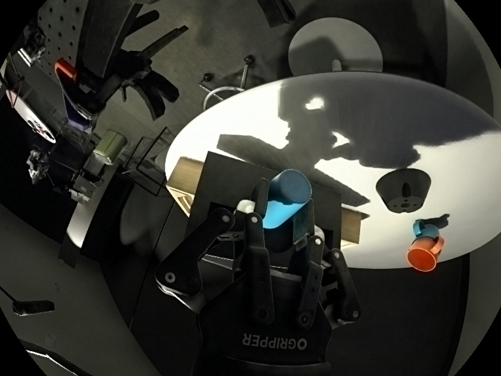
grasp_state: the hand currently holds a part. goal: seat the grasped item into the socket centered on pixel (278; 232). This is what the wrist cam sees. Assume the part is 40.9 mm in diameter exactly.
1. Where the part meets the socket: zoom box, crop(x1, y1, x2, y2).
crop(220, 150, 340, 270)
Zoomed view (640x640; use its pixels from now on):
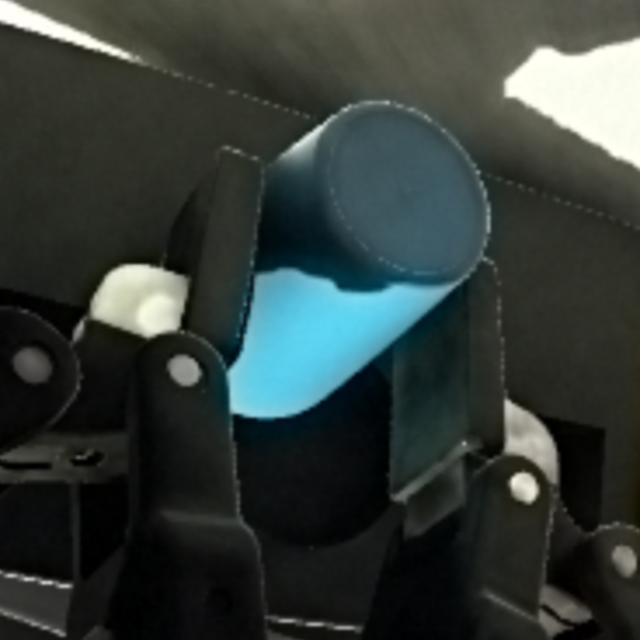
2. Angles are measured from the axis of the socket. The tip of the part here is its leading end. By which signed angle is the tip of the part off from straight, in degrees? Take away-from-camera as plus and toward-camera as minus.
-3°
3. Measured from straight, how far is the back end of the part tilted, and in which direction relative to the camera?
3°, away from the camera
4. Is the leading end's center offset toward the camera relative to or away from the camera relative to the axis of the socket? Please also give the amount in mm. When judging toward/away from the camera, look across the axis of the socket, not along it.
4.3 mm toward
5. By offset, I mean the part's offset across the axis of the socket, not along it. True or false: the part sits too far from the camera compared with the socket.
False
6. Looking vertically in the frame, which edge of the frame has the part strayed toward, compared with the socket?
The top edge
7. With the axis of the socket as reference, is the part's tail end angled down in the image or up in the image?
up
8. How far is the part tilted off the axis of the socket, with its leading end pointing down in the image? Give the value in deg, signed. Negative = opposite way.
5
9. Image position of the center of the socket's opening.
(314, 439)
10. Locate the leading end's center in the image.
(256, 312)
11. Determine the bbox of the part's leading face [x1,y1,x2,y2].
[152, 212, 351, 419]
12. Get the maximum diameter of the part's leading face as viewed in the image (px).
218
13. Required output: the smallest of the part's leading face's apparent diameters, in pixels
186
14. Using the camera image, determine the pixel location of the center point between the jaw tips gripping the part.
(338, 234)
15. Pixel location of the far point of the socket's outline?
(397, 400)
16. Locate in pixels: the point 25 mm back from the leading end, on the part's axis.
(317, 263)
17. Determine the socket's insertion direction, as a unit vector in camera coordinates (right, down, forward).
[-0.31, 0.33, 0.89]
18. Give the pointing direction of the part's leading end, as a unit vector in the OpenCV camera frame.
[-0.33, 0.42, 0.85]
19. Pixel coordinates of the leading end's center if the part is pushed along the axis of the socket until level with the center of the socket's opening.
(243, 319)
